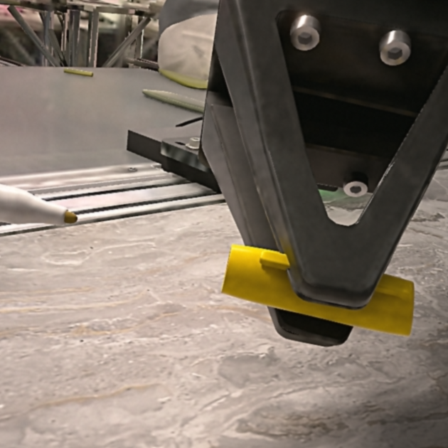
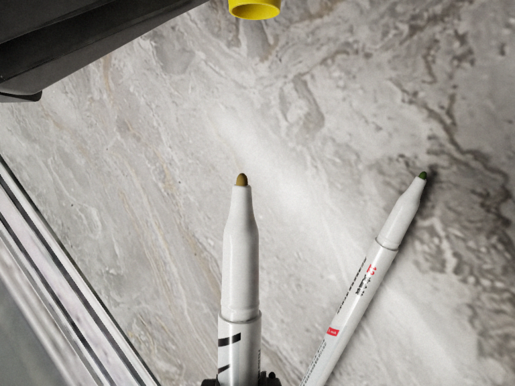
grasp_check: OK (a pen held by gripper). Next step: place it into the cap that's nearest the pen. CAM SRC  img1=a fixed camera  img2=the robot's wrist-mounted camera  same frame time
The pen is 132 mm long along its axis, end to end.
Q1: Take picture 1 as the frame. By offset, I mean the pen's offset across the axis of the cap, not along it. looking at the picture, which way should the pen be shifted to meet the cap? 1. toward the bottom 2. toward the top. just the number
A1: 1
